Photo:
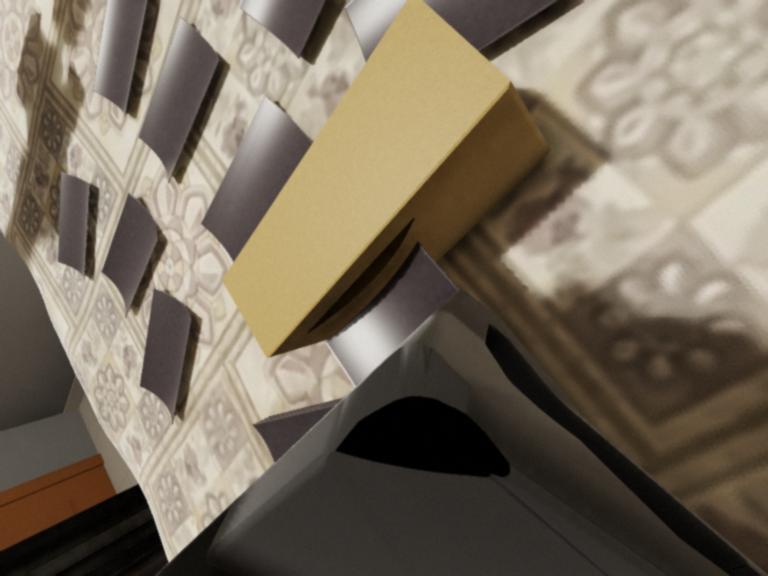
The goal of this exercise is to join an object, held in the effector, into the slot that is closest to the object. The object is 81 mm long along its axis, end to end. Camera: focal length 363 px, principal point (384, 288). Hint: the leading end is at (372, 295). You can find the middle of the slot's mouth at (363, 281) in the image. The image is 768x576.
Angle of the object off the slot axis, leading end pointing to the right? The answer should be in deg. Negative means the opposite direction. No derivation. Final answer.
-0.8
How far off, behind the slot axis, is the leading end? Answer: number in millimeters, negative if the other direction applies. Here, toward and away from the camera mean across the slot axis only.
+6.4
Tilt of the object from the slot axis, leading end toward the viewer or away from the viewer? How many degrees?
Away, 1.9°
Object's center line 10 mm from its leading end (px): (390, 320)
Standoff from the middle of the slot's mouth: 3.4 mm
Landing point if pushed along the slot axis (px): (366, 287)
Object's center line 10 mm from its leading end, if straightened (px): (390, 320)
